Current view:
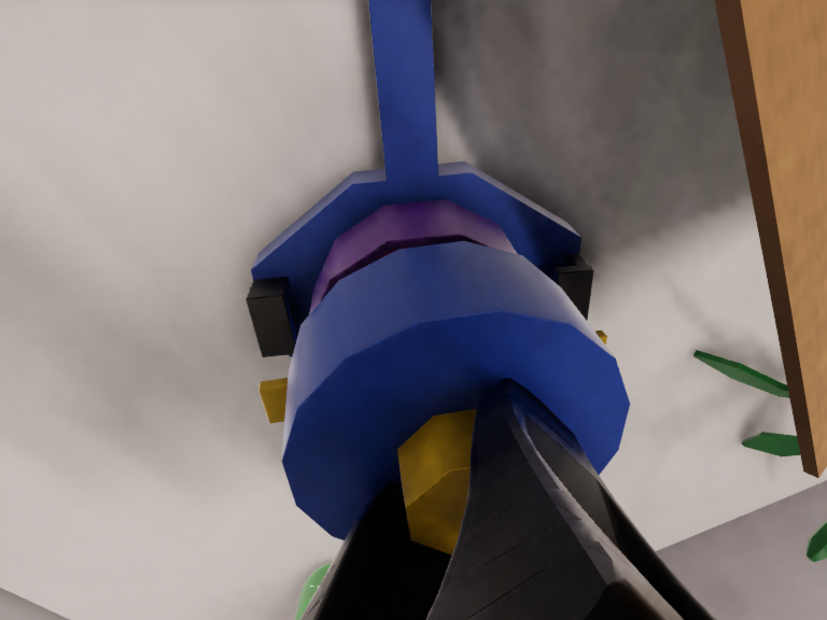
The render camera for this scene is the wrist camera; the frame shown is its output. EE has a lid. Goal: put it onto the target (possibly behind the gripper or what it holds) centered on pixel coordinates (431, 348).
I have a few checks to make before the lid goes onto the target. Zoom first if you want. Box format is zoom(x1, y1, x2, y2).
zoom(210, 70, 720, 580)
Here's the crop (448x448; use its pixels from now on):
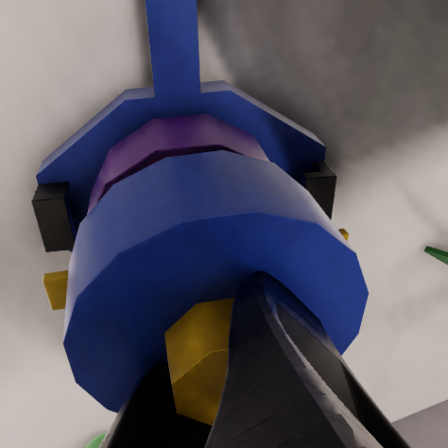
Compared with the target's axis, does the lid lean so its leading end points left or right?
left
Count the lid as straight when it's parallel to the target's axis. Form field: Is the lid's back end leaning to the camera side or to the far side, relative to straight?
The back end leans 3° to the far side.
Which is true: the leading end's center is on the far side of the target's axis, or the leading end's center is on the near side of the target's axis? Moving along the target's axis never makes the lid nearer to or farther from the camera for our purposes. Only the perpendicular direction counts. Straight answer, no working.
far side
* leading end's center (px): (199, 264)
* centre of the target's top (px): (194, 244)
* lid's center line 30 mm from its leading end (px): (225, 351)
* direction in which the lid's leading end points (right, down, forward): [-0.15, -0.55, 0.82]
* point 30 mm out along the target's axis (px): (208, 319)
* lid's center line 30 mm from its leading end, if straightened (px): (215, 348)
